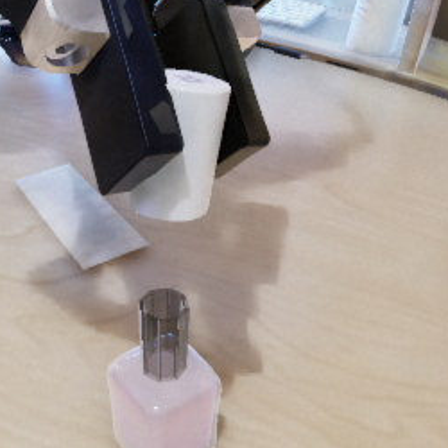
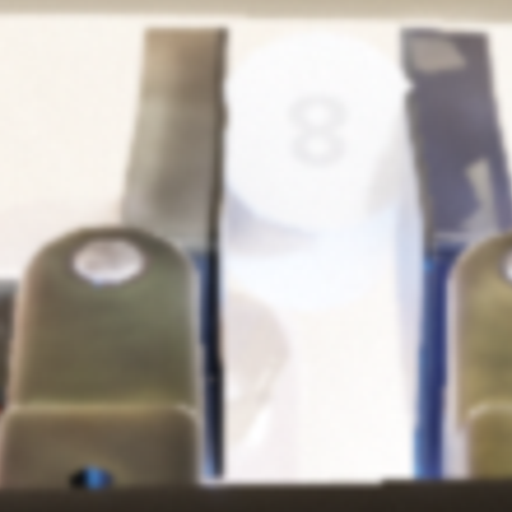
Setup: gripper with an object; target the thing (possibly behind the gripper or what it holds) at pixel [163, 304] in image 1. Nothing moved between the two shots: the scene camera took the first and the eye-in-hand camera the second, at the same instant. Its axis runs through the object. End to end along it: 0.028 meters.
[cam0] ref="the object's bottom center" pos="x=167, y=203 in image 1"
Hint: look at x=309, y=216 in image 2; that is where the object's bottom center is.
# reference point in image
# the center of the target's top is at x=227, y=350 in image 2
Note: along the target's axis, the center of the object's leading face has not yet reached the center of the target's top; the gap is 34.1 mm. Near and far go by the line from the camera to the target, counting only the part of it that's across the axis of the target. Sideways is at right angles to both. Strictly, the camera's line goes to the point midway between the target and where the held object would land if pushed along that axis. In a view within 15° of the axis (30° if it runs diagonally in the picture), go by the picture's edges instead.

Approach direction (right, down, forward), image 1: [-0.19, 0.70, 0.69]
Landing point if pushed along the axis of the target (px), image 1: x=163, y=317
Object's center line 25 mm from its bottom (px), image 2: x=316, y=139

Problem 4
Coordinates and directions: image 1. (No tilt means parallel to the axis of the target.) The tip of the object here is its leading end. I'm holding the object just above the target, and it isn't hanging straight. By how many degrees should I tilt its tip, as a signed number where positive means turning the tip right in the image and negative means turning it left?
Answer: 5°
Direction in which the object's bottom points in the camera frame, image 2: [-0.02, 0.25, 0.97]

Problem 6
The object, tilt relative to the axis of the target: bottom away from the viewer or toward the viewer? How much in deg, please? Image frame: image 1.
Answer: Toward, 8°

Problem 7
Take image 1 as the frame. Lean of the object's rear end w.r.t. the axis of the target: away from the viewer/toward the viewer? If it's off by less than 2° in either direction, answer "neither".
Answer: Away
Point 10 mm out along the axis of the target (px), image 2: x=241, y=325
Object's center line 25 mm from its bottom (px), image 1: x=186, y=90

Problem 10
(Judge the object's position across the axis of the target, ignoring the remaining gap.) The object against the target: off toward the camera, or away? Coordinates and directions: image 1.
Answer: toward the camera

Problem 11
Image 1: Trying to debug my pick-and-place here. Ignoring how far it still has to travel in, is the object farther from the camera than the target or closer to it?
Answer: Closer
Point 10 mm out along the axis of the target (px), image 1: x=164, y=274
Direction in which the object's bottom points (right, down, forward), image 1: [-0.25, 0.78, 0.57]
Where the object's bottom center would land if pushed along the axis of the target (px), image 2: x=253, y=314
